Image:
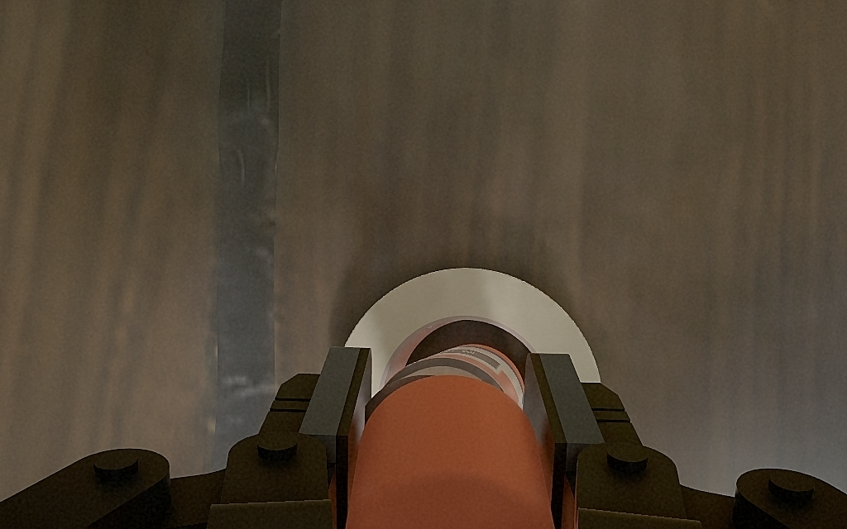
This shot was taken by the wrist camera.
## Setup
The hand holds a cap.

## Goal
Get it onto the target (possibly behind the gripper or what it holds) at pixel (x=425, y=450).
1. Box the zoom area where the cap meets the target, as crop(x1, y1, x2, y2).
crop(360, 199, 690, 529)
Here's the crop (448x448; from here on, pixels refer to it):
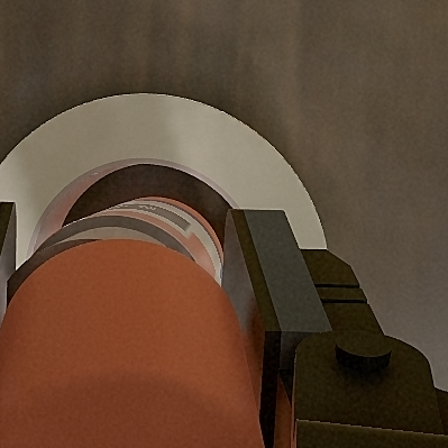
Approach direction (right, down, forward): [0.13, 0.05, 0.99]

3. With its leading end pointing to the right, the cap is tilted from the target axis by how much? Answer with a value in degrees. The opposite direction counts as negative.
-6

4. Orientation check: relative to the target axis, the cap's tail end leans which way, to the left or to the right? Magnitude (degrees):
6° right
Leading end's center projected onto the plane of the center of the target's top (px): [125, 343]
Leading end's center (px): [120, 351]

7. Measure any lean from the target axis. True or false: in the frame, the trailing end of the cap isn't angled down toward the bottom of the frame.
False

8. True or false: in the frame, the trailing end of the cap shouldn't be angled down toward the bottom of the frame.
True

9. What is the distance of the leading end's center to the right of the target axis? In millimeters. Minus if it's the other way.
+4.3

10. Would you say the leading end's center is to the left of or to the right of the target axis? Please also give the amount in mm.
4.3 mm right
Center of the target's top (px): [89, 341]
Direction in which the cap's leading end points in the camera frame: [0.02, -0.27, 0.96]

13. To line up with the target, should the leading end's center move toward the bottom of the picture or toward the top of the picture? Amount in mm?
0.1 mm up
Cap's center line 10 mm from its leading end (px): [121, 397]
